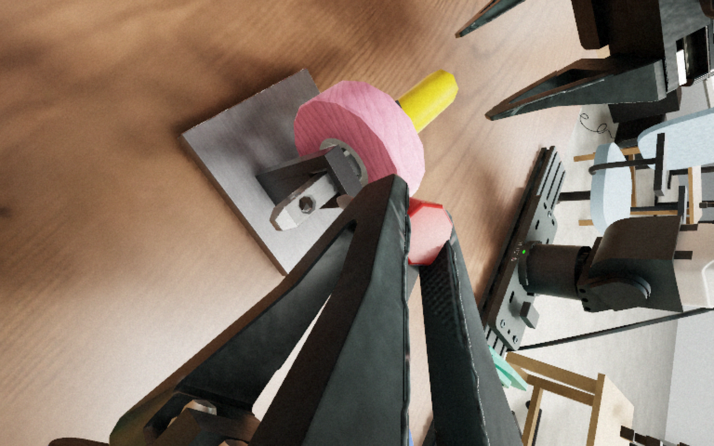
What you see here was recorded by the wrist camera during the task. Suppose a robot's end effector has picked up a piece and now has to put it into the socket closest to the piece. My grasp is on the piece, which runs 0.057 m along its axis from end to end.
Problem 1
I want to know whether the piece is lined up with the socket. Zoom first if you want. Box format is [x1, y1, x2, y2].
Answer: [290, 140, 400, 250]
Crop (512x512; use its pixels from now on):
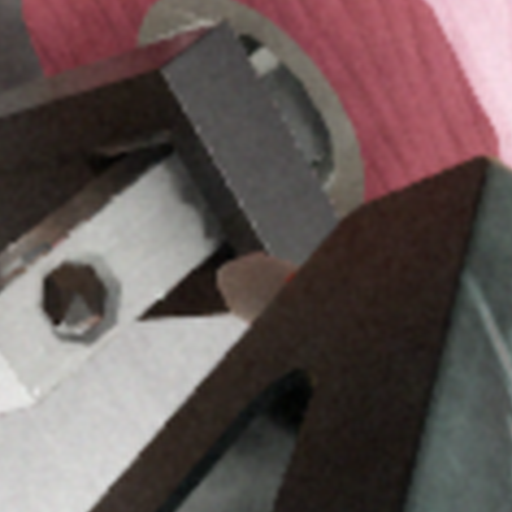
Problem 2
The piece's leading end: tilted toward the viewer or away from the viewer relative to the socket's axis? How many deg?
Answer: away, 15.4°
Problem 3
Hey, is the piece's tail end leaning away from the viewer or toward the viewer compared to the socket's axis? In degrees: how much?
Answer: toward, 15.4°
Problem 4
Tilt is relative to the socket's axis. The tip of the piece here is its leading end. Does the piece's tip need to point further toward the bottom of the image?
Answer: Yes
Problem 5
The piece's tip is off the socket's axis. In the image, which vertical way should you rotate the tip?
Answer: Down
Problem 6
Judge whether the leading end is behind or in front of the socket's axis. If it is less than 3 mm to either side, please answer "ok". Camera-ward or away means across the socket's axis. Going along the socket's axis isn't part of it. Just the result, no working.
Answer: ok
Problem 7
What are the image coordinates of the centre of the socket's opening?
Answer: (79, 296)
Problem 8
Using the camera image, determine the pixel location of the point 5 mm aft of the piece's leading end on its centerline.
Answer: (252, 286)
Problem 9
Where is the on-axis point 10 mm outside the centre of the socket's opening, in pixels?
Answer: (134, 291)
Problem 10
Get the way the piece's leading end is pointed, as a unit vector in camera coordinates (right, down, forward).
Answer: [-0.41, -0.21, 0.89]
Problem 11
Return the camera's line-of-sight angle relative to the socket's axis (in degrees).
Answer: 29.9°
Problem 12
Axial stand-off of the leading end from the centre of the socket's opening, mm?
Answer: 25.4 mm
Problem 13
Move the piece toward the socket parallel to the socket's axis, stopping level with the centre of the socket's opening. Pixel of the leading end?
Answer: (76, 292)
